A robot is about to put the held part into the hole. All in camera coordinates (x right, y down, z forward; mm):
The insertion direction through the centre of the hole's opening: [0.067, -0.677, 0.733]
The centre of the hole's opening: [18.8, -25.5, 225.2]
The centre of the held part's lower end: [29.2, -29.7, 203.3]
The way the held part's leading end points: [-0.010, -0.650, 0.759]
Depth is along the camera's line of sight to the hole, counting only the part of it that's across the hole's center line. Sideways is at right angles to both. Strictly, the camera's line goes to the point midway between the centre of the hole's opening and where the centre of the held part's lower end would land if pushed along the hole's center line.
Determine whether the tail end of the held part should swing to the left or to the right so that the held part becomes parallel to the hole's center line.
Left
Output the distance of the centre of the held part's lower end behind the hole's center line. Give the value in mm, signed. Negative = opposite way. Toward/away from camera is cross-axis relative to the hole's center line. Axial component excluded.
-16.8
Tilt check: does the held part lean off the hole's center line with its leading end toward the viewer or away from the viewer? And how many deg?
2° away
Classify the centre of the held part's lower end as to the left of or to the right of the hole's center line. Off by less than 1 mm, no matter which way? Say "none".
Right
